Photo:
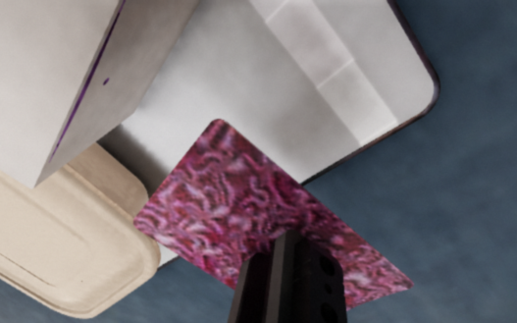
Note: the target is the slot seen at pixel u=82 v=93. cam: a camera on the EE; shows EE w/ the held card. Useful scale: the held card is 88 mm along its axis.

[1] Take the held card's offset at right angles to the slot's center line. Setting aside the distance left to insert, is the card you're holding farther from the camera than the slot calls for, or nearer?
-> Nearer
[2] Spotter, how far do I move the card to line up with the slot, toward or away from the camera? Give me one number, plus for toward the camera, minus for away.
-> -3.5 mm
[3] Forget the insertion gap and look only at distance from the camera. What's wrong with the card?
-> Too close to the camera.
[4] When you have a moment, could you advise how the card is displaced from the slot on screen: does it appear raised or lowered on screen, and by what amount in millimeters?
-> Lowered, 4.9 mm
